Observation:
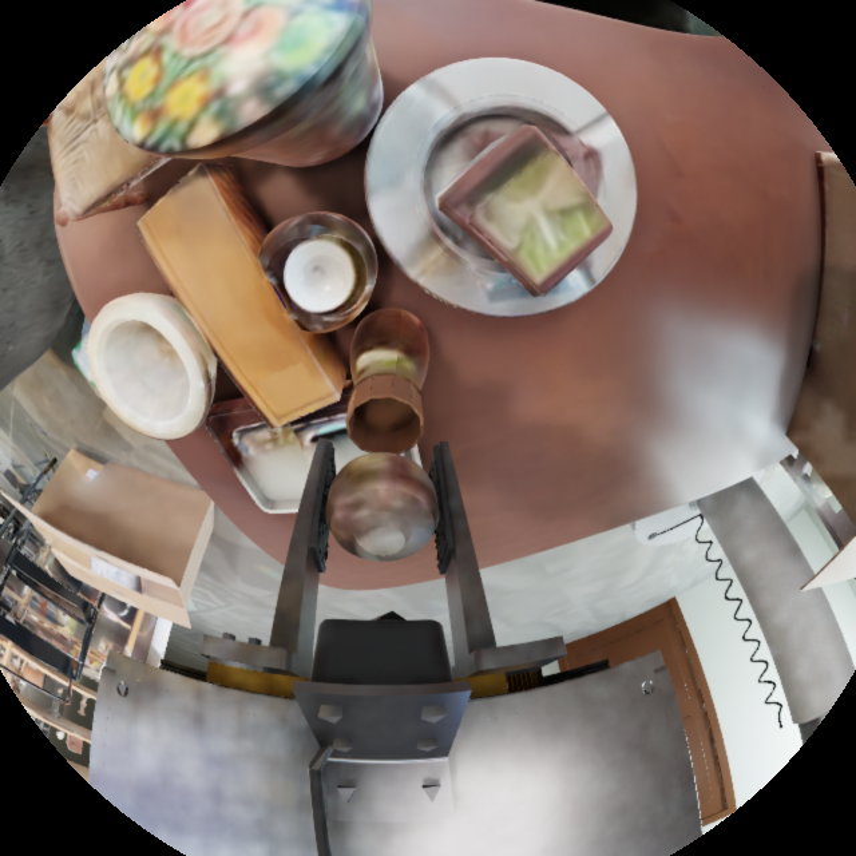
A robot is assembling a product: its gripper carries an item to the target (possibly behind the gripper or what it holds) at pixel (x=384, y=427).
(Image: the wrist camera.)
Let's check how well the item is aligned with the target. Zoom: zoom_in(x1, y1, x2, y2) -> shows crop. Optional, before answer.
zoom_in(260, 370, 520, 630)
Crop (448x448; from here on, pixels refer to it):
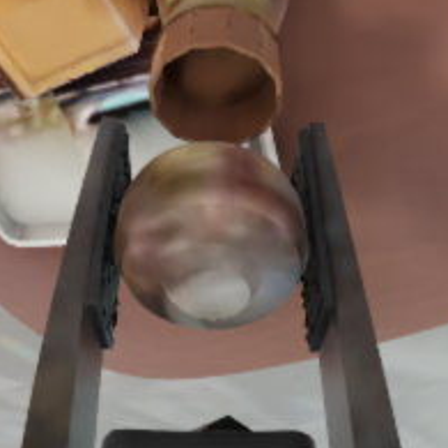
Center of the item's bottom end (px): [211, 214]
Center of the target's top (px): [215, 98]
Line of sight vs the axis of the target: 38.7°
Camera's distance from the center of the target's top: 15.7 cm
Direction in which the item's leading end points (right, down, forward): [-0.10, -0.46, 0.88]
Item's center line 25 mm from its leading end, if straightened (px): [208, 304]
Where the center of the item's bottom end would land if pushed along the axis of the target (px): [215, 120]
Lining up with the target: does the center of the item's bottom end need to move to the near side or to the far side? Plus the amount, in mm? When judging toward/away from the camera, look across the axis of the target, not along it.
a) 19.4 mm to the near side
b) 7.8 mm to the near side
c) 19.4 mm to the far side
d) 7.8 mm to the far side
b
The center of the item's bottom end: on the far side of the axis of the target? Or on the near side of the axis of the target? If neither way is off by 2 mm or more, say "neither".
Far side
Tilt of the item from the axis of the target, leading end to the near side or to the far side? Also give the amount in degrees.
Far side, 11.1°
